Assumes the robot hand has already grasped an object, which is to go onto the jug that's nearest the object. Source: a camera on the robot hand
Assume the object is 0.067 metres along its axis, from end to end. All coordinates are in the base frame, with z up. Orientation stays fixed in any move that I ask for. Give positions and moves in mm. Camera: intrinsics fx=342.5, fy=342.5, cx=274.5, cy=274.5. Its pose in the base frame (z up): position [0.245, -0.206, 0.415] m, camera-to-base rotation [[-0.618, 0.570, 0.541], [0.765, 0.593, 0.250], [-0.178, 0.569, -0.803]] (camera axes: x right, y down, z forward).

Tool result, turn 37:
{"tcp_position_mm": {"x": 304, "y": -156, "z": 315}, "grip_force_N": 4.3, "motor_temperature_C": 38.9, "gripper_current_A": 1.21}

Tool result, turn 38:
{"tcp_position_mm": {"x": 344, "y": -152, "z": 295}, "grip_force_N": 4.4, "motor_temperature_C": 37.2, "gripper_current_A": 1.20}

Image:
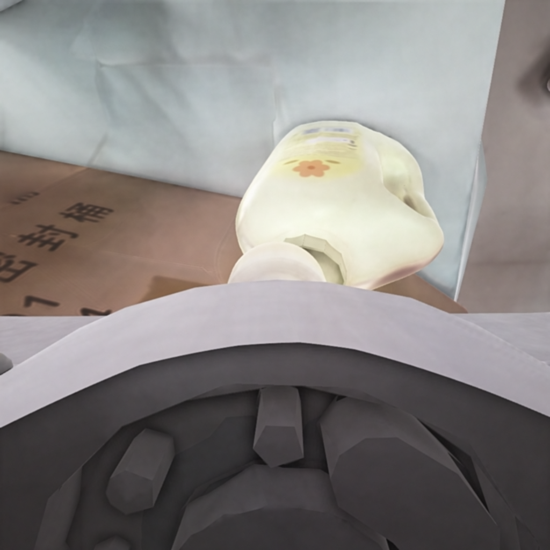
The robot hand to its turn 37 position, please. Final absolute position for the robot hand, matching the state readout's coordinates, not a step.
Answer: {"x": 304, "y": -156, "z": 315}
